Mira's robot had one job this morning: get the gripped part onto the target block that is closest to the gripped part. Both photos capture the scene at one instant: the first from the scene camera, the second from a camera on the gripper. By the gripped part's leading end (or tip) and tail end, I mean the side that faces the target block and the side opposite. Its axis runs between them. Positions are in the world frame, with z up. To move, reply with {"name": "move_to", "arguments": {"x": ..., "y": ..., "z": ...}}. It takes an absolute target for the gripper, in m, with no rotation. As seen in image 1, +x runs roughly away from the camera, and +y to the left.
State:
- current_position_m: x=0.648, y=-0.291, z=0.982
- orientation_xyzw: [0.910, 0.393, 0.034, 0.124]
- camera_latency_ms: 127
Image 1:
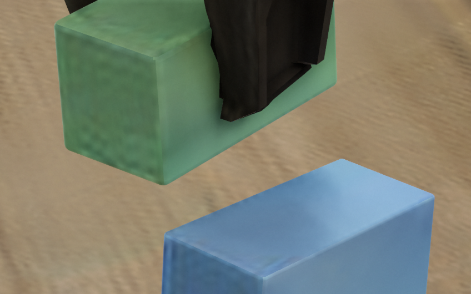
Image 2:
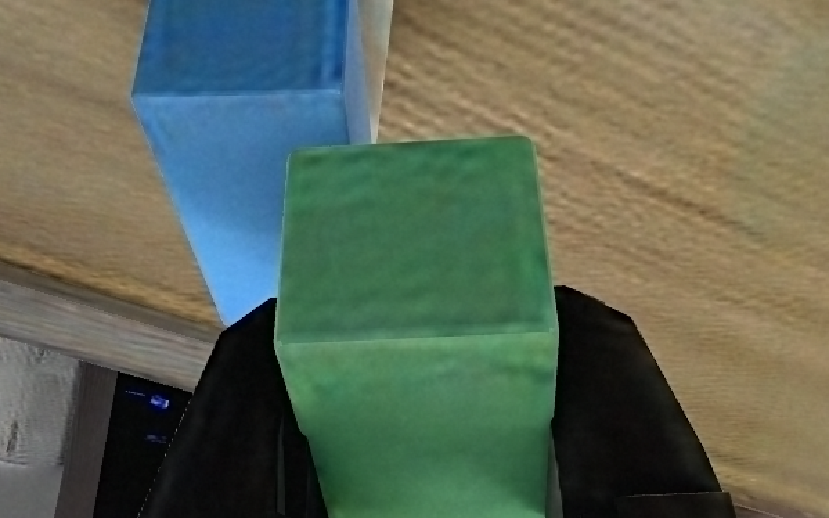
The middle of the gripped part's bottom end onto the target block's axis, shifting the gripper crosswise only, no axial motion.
{"name": "move_to", "arguments": {"x": 0.636, "y": -0.312, "z": 0.982}}
